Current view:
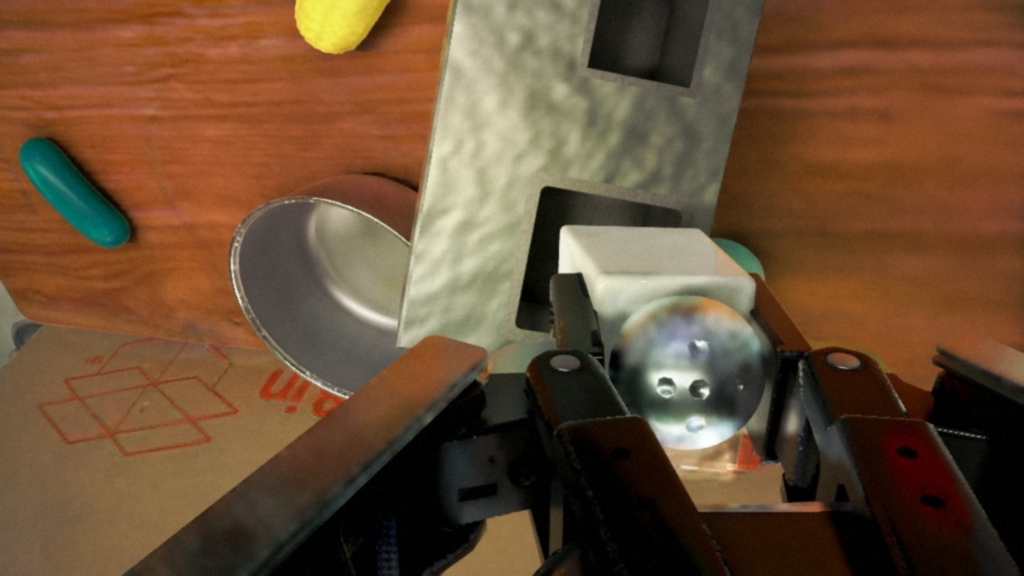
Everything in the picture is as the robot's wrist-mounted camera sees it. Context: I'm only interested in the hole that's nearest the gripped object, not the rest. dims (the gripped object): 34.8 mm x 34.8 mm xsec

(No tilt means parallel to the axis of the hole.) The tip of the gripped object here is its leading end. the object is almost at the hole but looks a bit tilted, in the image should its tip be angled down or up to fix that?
its tip should be angled up.
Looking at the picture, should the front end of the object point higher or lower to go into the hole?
higher
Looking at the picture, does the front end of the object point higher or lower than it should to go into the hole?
lower
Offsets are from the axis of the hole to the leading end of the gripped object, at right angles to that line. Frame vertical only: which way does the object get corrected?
Toward the top
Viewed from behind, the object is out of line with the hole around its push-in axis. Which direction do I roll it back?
Clockwise
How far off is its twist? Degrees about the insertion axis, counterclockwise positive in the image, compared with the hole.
+9
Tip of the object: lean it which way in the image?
Left
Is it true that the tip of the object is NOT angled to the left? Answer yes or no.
yes
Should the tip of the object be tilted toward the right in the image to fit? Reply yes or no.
no
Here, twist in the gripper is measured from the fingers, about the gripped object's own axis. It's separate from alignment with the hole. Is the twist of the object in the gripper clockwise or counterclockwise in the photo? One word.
clockwise
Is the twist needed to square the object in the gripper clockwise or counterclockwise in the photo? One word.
counterclockwise
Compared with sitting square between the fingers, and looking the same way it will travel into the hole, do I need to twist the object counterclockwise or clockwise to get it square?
counterclockwise
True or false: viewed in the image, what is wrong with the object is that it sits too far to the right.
True
